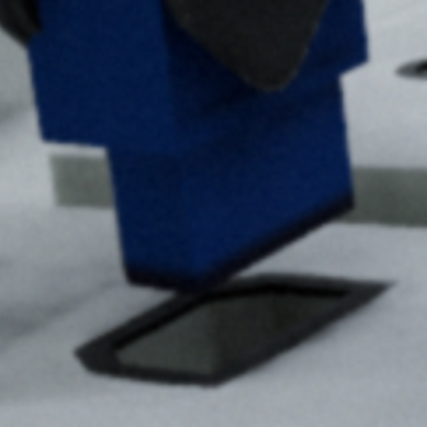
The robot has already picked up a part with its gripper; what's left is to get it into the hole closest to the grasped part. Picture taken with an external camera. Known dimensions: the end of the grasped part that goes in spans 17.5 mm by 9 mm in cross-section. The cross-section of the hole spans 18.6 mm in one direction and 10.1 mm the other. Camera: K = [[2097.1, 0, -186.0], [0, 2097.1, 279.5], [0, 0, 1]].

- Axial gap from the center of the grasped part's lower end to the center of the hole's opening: 5.2 mm
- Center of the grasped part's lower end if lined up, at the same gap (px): [213, 250]
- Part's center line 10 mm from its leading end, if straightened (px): [211, 99]
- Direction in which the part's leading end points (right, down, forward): [0.18, 0.93, 0.32]
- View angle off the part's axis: 71°
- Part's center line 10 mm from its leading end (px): [207, 102]
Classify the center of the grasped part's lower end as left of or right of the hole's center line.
Right
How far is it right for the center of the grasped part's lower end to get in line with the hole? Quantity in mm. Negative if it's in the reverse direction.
-0.9
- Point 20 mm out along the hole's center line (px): [190, 34]
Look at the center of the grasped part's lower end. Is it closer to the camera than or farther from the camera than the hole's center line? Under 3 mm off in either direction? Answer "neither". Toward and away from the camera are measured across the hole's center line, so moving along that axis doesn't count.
neither
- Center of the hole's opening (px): [220, 324]
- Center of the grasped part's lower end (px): [225, 242]
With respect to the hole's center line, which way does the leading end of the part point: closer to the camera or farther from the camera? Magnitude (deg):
Farther, 4°
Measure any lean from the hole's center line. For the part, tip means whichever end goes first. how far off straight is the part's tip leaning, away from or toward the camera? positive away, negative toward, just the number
+4°
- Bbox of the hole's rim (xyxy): [112, 283, 346, 374]
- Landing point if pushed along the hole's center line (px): [233, 315]
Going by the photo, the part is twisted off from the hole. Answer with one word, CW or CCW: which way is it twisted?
CW
